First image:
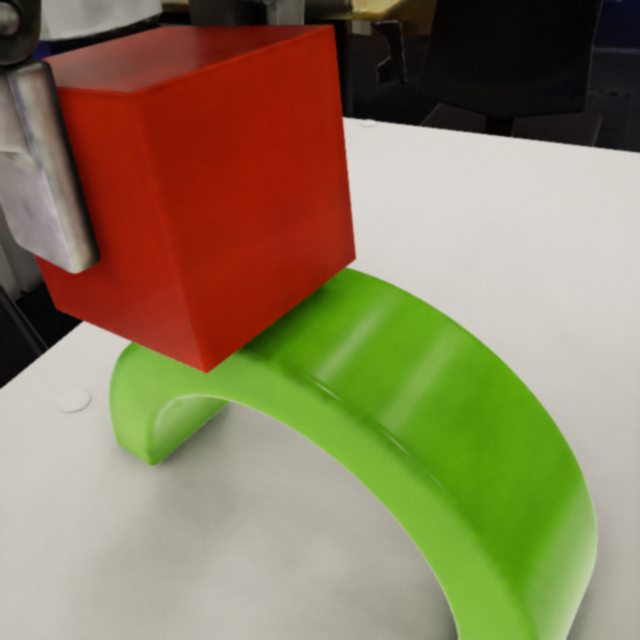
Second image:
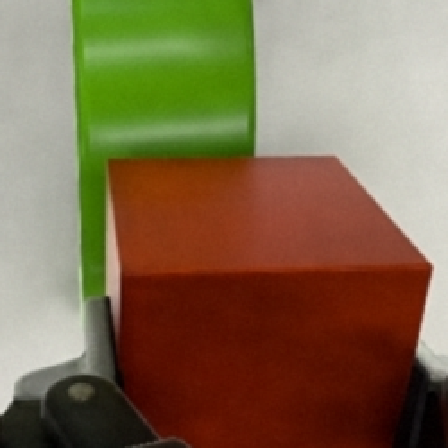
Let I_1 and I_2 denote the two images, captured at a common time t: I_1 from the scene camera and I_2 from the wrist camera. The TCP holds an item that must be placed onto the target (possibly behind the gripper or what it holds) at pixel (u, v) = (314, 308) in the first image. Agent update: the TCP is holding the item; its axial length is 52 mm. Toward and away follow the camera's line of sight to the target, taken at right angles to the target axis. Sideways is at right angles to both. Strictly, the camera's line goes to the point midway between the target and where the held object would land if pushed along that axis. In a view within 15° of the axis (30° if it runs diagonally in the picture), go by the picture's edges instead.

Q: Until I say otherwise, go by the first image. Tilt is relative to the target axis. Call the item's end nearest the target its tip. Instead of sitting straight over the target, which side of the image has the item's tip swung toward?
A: Right

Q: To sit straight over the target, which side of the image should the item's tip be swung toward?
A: Left

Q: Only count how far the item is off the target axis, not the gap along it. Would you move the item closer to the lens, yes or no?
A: Yes

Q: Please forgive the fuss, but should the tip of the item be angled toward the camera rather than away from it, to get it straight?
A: No

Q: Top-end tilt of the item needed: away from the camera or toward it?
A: The top end needs tilting 4.5° toward the camera.

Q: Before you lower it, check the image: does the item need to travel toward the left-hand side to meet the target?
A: No
